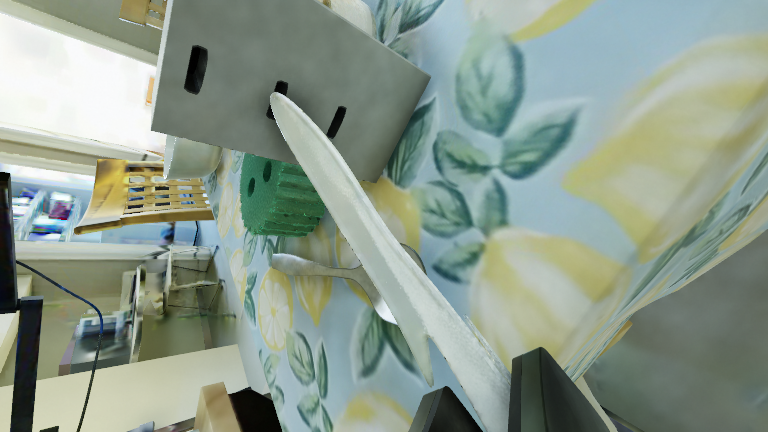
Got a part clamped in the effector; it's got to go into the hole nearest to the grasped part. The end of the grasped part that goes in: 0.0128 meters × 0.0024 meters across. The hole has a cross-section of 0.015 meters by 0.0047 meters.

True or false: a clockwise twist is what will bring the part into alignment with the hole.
False
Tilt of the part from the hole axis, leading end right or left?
Left
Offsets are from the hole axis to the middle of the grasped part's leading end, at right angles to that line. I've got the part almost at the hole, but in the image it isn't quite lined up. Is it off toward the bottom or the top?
top
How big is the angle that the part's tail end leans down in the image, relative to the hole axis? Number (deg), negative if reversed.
17
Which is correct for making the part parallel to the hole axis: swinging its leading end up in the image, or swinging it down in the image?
Down
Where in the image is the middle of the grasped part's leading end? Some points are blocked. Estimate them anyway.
(272, 94)
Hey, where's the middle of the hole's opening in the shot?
(277, 100)
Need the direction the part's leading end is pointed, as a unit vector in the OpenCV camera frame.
[-0.56, -0.75, 0.35]
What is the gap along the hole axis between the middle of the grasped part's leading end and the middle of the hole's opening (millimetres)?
4.4 mm
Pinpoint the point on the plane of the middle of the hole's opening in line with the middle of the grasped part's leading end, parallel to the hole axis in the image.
(269, 90)
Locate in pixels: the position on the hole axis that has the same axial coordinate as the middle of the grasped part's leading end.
(280, 104)
